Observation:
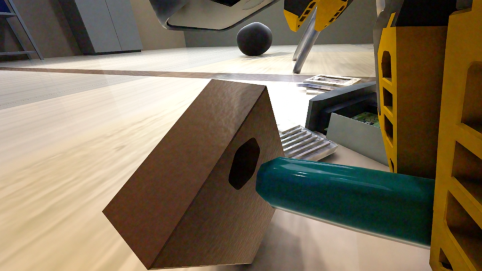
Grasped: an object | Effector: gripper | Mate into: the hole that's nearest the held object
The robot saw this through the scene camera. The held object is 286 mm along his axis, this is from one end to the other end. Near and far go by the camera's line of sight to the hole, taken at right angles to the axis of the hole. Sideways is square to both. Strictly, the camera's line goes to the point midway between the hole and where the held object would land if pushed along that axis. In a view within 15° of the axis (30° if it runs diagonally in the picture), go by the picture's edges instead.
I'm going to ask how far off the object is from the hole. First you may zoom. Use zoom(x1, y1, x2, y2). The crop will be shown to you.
zoom(180, 1, 450, 271)
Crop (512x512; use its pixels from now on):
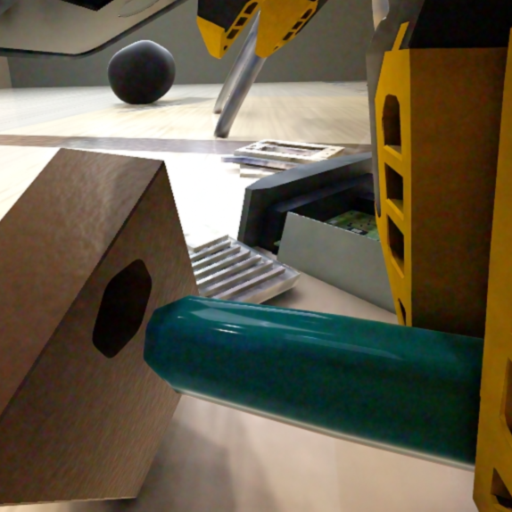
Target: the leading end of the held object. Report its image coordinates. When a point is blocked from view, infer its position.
x=148, y=336
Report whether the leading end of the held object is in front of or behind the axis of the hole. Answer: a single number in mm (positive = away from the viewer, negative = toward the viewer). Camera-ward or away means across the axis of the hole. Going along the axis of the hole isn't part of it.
-1.6
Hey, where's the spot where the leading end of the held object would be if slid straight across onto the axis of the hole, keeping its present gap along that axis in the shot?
x=156, y=322
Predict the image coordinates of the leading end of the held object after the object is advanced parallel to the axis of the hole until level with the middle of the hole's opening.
x=116, y=321
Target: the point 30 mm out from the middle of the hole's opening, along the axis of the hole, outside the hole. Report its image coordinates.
x=251, y=362
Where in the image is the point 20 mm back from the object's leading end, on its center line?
x=243, y=355
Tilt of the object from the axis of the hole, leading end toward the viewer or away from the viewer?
Toward
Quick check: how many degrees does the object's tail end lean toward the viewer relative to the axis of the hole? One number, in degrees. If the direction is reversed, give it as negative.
-5
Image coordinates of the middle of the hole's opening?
x=125, y=308
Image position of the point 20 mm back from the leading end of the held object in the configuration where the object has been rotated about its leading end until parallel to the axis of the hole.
x=237, y=377
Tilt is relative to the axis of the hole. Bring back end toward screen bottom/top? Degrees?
Toward screen bottom, 12°
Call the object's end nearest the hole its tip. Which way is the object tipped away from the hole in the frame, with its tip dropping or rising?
dropping
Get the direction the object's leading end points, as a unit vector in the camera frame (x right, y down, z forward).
[-0.91, -0.10, 0.40]
